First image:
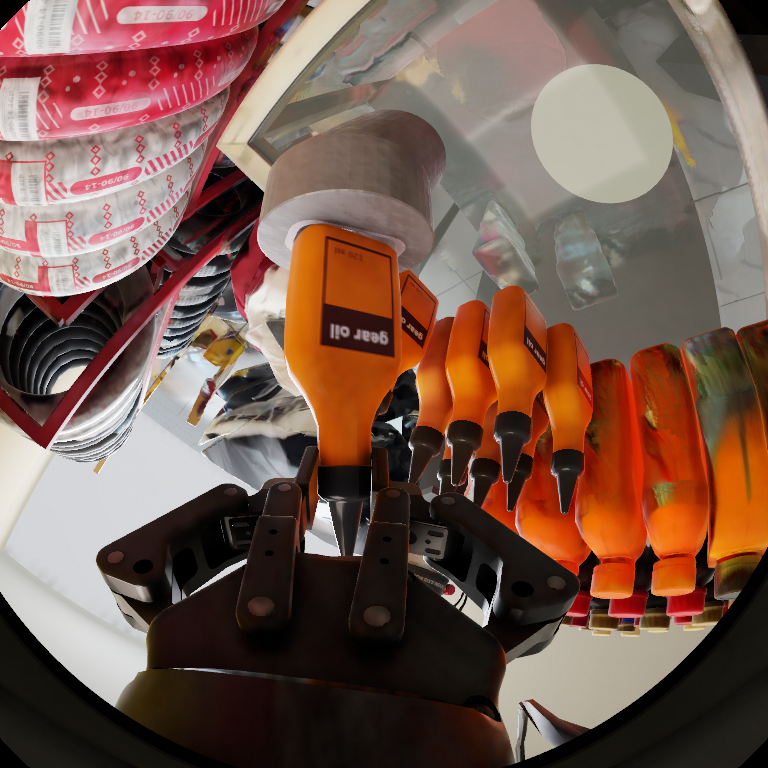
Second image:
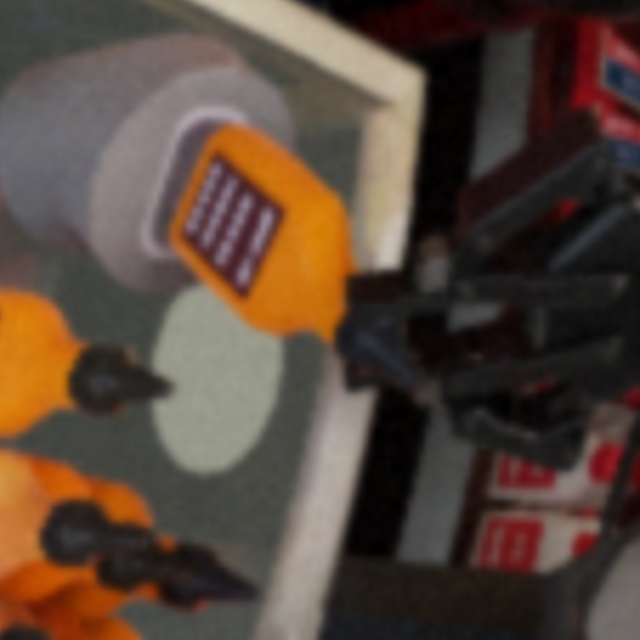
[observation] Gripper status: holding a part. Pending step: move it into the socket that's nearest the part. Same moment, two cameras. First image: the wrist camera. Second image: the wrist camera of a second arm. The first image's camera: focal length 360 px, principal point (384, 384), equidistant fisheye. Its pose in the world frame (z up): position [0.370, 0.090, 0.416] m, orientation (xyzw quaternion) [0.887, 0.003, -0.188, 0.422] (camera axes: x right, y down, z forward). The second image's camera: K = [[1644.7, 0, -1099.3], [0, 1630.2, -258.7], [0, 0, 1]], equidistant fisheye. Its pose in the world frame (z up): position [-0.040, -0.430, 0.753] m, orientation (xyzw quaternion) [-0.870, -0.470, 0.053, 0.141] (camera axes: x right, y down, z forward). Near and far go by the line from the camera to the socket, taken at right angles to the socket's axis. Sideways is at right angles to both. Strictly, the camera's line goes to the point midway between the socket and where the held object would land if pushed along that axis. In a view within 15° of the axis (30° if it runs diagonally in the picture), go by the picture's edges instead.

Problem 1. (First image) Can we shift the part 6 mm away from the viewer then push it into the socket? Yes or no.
No. Swing the part's back end 5° away from the viewer, pivoting on its leading end. Twist it 7° anticlockwise, as seen from its back end. Then make that move, and slide it straight in.
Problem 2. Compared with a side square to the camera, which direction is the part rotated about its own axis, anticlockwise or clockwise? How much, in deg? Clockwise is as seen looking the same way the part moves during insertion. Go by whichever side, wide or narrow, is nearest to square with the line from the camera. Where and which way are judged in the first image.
27° clockwise
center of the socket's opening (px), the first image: (345, 245)
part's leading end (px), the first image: (346, 245)
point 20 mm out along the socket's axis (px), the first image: (344, 276)
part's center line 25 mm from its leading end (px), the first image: (345, 284)
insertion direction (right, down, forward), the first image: [0.00, -0.99, 0.15]
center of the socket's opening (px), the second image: (195, 185)
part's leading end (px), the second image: (213, 186)
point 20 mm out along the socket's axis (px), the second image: (215, 207)
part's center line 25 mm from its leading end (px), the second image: (242, 213)
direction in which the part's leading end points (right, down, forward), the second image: [0.20, -0.19, 0.96]
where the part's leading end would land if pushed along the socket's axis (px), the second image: (209, 182)
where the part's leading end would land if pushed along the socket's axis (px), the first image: (346, 239)
